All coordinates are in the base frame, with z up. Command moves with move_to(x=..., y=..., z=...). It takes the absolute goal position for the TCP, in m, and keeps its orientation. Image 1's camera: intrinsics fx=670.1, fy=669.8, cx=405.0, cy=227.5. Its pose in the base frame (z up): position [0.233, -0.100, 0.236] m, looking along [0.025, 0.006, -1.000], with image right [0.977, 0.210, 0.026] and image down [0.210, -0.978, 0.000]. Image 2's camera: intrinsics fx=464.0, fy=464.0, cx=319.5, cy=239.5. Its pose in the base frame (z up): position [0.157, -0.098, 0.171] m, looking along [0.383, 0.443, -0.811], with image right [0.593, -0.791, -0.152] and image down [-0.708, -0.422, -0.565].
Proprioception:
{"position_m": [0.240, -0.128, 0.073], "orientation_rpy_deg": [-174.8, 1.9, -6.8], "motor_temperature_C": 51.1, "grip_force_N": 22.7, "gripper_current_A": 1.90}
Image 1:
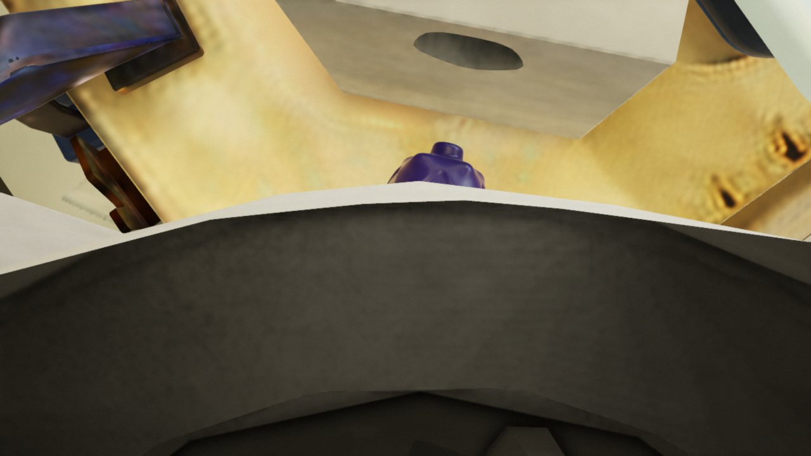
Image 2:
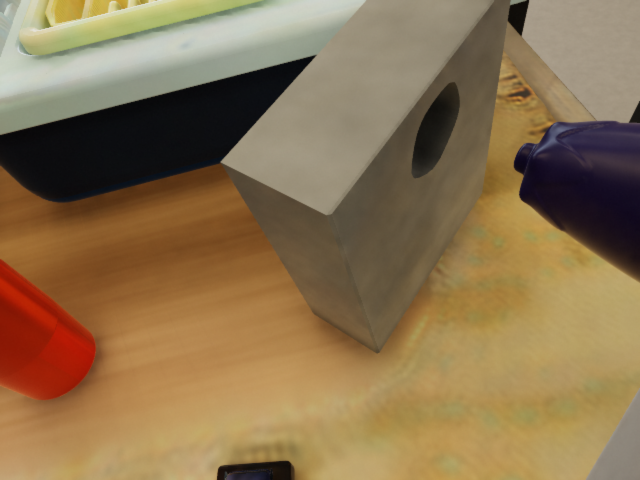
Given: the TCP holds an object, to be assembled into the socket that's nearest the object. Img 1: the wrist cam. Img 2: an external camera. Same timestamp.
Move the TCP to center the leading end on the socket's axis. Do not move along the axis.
move_to(x=0.240, y=-0.128, z=0.071)
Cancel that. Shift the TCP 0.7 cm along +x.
move_to(x=0.247, y=-0.128, z=0.073)
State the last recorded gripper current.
1.90 A
